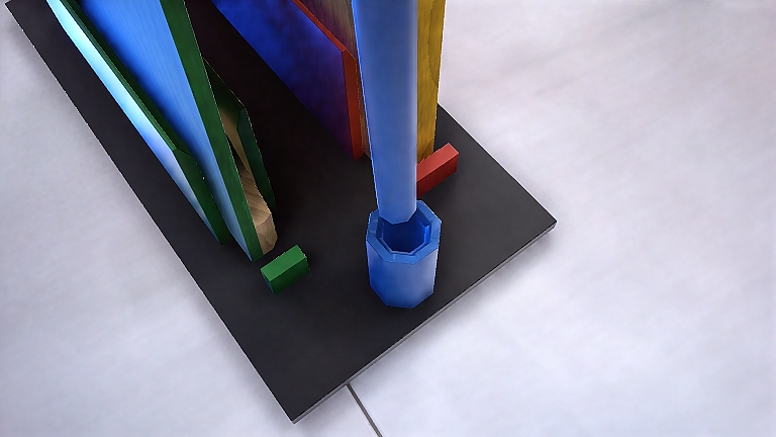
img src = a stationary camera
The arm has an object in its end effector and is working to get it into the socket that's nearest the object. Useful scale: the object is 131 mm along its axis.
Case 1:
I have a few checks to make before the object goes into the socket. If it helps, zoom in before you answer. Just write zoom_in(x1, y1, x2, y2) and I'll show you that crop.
zoom_in(320, 110, 480, 270)
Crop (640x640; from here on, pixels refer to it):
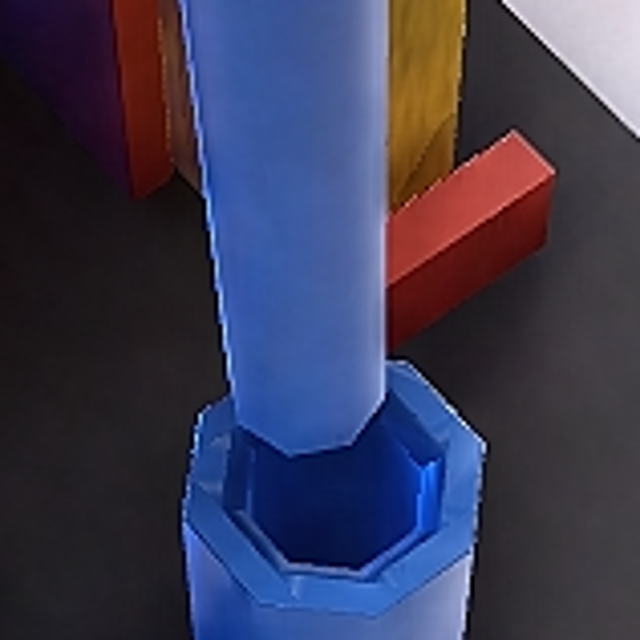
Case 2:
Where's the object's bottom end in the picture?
(307, 401)
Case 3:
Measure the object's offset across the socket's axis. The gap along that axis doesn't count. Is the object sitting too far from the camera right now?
Yes
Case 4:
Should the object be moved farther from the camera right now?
No
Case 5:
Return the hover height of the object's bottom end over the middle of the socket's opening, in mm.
4
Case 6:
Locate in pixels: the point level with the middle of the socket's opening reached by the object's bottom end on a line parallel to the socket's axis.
(307, 429)
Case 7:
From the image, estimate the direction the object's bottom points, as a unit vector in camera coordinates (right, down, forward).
[0.04, 0.37, 0.93]
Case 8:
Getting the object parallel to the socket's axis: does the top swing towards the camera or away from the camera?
away
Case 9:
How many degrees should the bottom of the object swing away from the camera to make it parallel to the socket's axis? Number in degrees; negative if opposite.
-6.3
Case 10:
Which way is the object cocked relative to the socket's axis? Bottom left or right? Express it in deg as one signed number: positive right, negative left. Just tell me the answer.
1.3
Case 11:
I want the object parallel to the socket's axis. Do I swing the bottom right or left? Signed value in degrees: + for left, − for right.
1.3
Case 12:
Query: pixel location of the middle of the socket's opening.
(334, 479)
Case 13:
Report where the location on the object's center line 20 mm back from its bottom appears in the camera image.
(298, 261)
